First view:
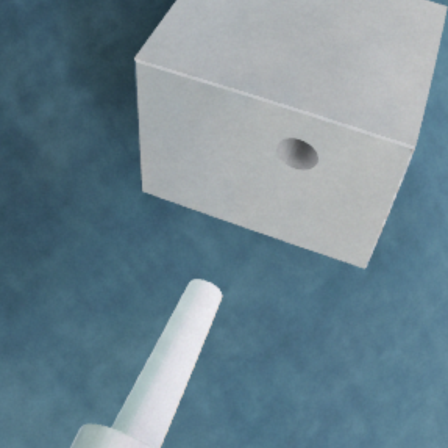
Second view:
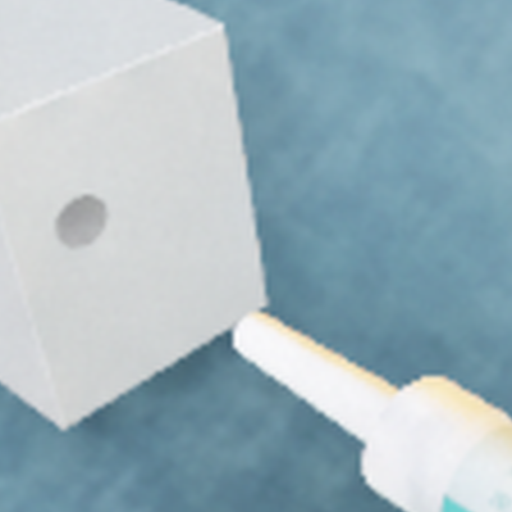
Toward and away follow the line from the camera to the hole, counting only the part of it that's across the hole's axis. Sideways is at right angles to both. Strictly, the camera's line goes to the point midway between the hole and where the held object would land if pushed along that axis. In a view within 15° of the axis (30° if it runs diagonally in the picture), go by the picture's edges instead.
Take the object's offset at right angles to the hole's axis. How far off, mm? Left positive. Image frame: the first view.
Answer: 5 mm
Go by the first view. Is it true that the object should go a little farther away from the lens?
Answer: No
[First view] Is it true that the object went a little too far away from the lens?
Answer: Yes
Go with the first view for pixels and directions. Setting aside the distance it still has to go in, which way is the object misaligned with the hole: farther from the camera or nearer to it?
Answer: Farther
